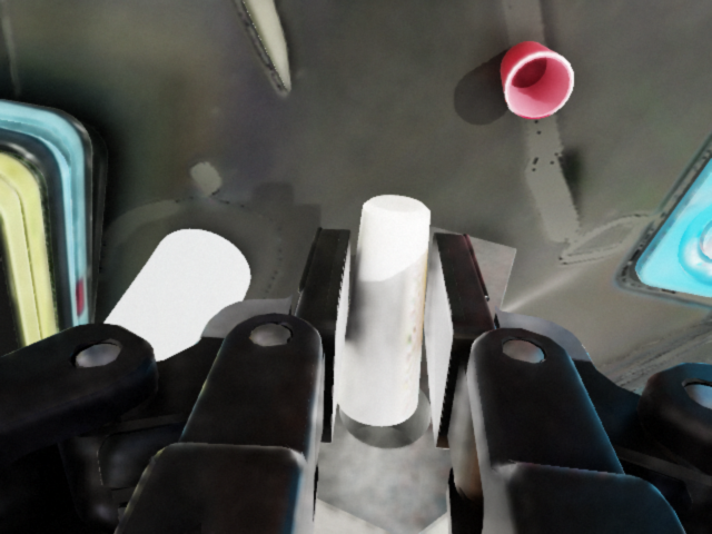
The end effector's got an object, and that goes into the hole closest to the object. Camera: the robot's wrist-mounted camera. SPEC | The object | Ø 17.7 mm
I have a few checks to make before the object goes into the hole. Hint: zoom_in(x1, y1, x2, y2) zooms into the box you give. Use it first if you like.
zoom_in(230, 154, 610, 534)
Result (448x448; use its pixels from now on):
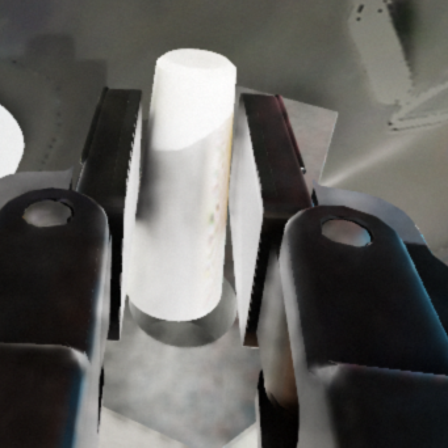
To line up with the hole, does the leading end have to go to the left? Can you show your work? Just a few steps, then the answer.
Leading end at (172,288), hole at (183,300)
Gap along the axis ≈ 5.8 mm
Pushed straight in, it lands at (170,308)
Its miss has a component of 11.2 px to the left
Scale that way ≈ 5.24 px/mm
Offset = 11.2 / 5.24 = 2.1 mm
Answer: No
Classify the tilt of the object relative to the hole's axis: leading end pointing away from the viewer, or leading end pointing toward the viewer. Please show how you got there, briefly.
Leading end at (172,288)
30 mm back along its center line: (188,143)
If it were straight, that would be at (185,163)
The difference has a component of 23.4 px away from the viewer
At about 3.87 px/mm, that's 23.4 / 3.87 = 6.0 mm
Its back end leans asin(6.0 / 30) = 12° that way, so its leading end points toward the viewer
Answer: Toward
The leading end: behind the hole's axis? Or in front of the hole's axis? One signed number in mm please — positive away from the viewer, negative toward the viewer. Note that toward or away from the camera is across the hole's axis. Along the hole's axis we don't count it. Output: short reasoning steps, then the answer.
Leading end at (172,288), hole at (183,300)
Gap along the axis ≈ 5.8 mm
Pushed straight in, it lands at (170,308)
Its miss has a component of 9.8 px toward the viewer
Scale that way ≈ 4.25 px/mm
Offset = 9.8 / 4.25 = 2.3 mm
Answer: -2.3
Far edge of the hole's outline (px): (187,259)
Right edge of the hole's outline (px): (237,307)
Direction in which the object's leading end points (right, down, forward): [-0.07, 0.90, 0.42]
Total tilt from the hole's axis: 12°
